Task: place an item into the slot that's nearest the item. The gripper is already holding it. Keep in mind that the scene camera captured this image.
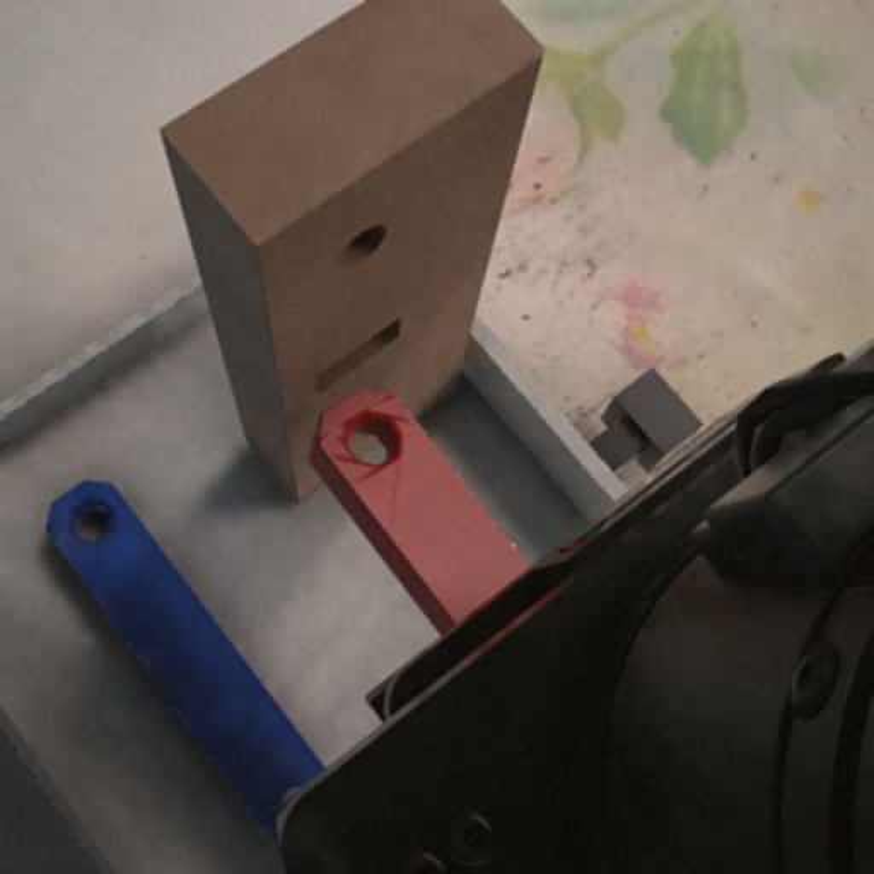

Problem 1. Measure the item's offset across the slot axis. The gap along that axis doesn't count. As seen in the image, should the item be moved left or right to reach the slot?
Right

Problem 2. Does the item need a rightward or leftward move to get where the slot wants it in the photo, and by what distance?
Rightward, 9.9 mm

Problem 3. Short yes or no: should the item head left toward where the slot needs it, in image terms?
No

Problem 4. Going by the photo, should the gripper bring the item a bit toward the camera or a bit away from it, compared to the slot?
A bit away from the camera, 5.0 mm.

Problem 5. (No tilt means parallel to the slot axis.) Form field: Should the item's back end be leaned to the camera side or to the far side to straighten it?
The back end should be leaned 2° to the camera side.

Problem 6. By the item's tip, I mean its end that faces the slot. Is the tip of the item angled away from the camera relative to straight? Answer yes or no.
no
